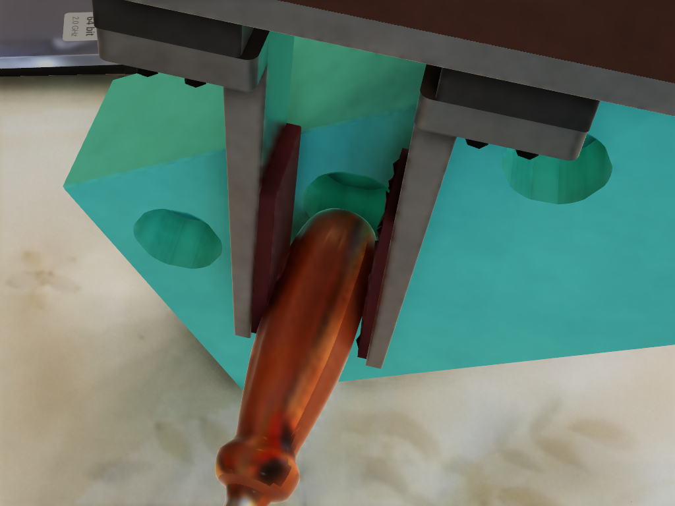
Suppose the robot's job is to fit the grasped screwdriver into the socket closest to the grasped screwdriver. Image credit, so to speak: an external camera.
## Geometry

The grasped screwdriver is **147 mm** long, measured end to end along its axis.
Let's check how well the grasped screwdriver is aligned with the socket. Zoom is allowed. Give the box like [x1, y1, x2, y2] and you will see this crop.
[160, 136, 530, 506]
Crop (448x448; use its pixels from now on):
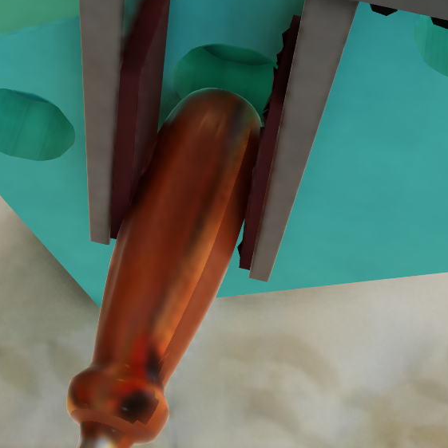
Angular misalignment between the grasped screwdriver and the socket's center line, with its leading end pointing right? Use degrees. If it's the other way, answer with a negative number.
6
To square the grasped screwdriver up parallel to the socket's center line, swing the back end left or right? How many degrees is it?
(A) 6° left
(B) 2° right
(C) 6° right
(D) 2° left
C
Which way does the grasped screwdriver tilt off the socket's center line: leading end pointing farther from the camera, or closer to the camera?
Closer
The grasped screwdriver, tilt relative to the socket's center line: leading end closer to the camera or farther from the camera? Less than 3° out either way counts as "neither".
Closer
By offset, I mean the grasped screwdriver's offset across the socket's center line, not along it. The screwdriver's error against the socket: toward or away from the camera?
Away
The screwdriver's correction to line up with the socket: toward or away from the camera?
Toward
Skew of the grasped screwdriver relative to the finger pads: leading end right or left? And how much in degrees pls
4° right
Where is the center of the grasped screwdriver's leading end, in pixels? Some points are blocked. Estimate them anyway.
(226, 102)
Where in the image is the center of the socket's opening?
(230, 85)
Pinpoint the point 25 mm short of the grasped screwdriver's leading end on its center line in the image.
(185, 216)
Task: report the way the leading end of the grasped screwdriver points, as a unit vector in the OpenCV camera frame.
[0.29, -0.81, 0.51]
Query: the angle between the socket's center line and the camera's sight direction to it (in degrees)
49
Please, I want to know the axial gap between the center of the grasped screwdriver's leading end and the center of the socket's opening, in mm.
2
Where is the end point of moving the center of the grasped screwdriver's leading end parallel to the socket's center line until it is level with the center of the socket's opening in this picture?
(227, 95)
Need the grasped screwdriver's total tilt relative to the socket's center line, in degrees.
10
